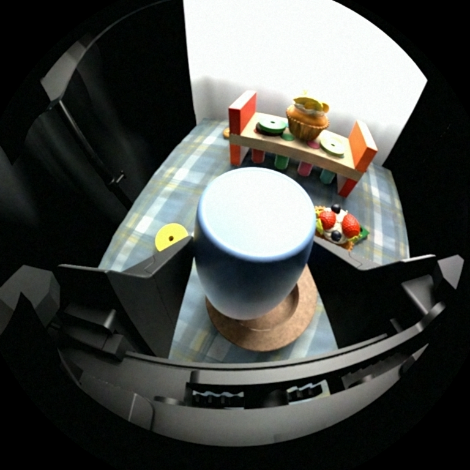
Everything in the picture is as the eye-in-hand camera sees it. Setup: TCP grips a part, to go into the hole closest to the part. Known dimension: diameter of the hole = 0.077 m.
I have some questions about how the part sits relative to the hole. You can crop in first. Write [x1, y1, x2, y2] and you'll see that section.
[150, 170, 350, 370]
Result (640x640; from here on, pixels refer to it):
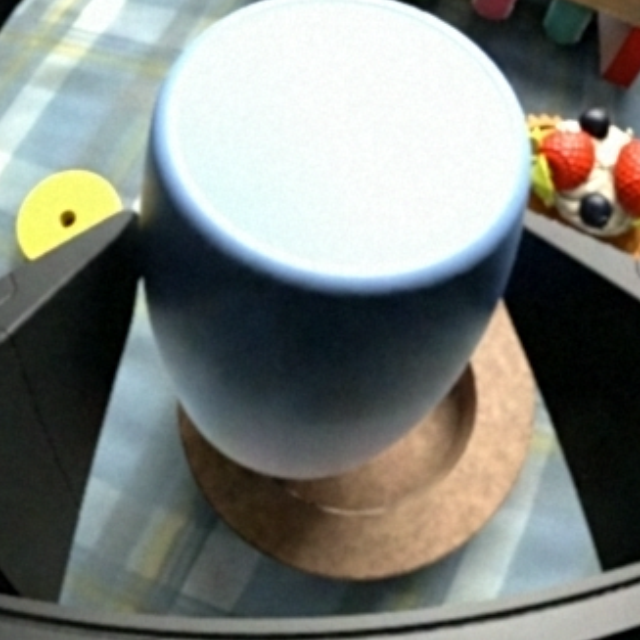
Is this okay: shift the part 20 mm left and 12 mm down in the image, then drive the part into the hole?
No. That move goes the wrong way. Swing the part's tail end 4° down in the image, pivoting on its leading end. Move the part 20 mm right and 12 mm down in the image. Then slide it straight in.
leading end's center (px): (303, 348)
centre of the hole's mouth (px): (363, 396)
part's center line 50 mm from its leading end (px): (316, 280)
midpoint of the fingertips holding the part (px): (310, 232)
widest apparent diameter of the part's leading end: 258 px
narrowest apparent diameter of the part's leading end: 243 px
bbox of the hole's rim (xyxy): [243, 283, 477, 515]
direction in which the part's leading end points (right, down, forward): [-0.01, 0.51, 0.86]
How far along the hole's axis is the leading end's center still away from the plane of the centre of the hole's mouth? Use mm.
Can't tell exactly from nearly end-on: about 11 to 31 mm. A side view would help.
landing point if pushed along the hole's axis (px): (300, 361)
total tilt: 5°
